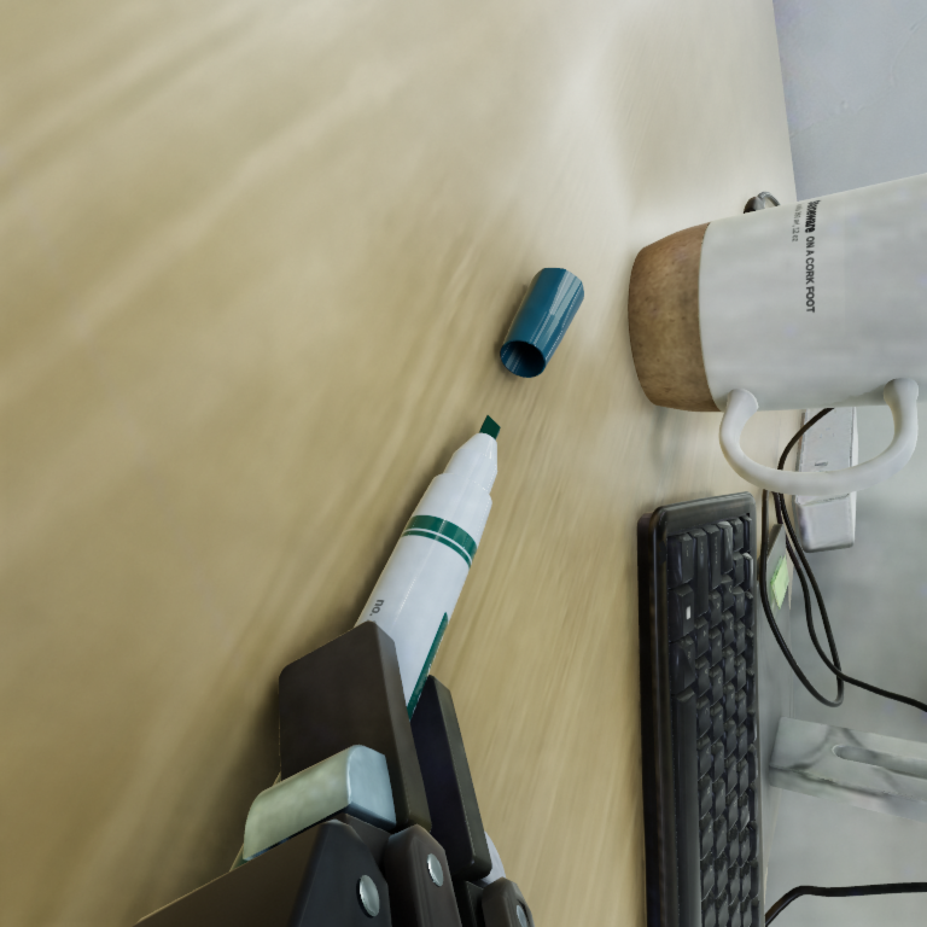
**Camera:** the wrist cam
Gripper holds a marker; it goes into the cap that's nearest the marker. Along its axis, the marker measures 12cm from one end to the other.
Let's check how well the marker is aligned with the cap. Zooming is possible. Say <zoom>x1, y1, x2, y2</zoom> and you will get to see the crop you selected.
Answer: <zoom>380, 240, 630, 490</zoom>
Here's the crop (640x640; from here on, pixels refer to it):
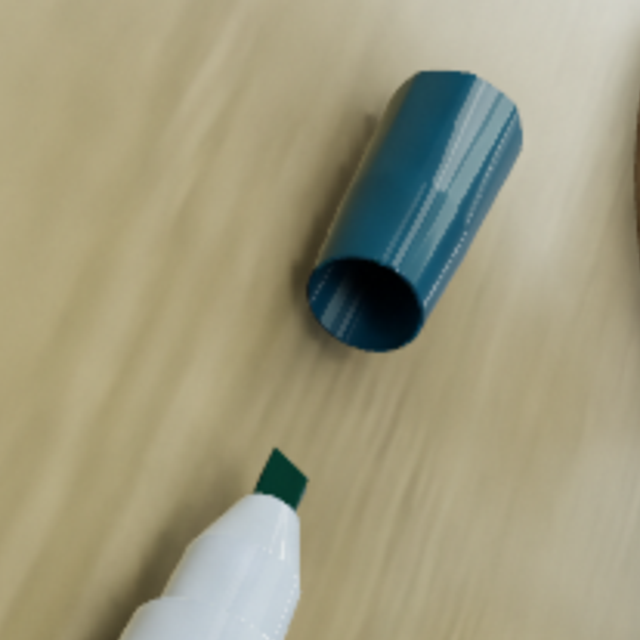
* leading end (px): (285, 457)
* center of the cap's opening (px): (364, 305)
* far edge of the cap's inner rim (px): (345, 342)
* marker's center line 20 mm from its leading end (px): (216, 608)
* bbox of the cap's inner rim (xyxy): [309, 258, 420, 350]
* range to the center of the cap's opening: 18.5 cm
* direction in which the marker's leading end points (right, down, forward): [0.35, -0.76, 0.55]
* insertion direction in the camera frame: [0.37, -0.72, 0.58]
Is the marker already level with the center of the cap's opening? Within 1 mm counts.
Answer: no
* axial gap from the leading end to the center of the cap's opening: 25.6 mm
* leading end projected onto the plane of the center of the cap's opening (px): (364, 300)
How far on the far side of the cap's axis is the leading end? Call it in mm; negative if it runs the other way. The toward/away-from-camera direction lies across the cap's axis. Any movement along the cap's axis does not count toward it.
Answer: -0.6
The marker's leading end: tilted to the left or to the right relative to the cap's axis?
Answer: left
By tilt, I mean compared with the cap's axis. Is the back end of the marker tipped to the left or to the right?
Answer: right
